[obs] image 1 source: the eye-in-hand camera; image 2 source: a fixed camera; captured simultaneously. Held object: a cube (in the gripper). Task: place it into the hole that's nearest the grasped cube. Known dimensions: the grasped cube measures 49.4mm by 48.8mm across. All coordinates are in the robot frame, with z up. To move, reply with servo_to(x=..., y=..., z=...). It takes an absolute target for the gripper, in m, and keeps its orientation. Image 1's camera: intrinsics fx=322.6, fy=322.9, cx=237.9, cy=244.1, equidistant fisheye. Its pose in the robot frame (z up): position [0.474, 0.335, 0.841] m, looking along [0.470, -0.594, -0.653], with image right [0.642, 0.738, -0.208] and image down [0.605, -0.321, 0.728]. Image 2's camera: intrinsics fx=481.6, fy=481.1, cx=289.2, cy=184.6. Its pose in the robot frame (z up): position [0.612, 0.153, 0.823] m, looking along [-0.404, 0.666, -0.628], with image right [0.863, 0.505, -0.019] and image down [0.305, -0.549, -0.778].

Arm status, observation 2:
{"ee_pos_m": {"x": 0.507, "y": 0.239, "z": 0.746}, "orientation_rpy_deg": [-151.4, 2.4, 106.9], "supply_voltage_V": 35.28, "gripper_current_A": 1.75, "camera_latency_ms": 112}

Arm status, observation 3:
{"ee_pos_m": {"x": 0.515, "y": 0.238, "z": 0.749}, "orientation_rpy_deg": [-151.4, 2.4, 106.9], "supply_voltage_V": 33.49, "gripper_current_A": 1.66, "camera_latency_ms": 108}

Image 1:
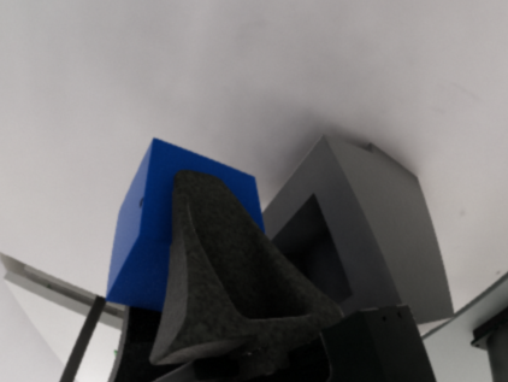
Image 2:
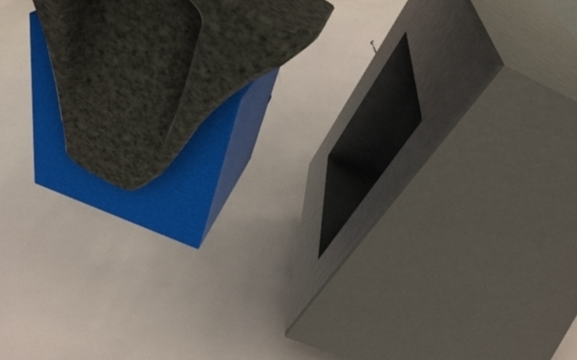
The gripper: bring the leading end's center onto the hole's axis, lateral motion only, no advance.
servo_to(x=0.517, y=0.244, z=0.759)
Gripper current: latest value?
1.66 A
